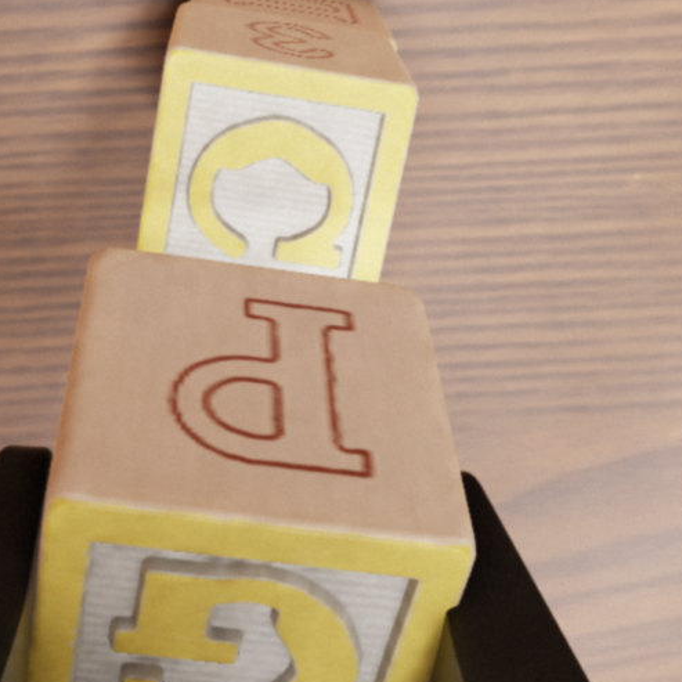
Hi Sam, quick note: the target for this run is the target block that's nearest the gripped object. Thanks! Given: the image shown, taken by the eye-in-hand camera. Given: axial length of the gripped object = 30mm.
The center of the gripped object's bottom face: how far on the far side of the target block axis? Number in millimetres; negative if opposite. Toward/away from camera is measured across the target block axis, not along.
+8.7
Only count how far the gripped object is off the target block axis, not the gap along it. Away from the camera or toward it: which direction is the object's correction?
Toward the camera.
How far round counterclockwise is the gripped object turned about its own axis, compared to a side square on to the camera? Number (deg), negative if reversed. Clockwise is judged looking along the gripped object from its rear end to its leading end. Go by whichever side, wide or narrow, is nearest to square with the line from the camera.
-9
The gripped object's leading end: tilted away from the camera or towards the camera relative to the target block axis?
Towards
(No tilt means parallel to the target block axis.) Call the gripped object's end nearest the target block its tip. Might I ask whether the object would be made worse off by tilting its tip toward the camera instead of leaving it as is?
Yes
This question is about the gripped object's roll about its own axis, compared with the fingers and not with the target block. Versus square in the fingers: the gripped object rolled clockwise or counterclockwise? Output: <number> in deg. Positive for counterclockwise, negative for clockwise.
-5
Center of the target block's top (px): (272, 187)
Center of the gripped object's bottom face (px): (233, 391)
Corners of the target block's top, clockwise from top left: (165, 43), (424, 85), (372, 320), (129, 283)
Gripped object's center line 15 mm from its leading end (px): (232, 511)
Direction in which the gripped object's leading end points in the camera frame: [0.00, -0.50, 0.86]
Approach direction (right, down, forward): [0.00, -0.31, 0.95]
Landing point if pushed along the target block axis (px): (234, 256)
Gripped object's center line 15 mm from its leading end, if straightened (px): (232, 479)
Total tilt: 13°
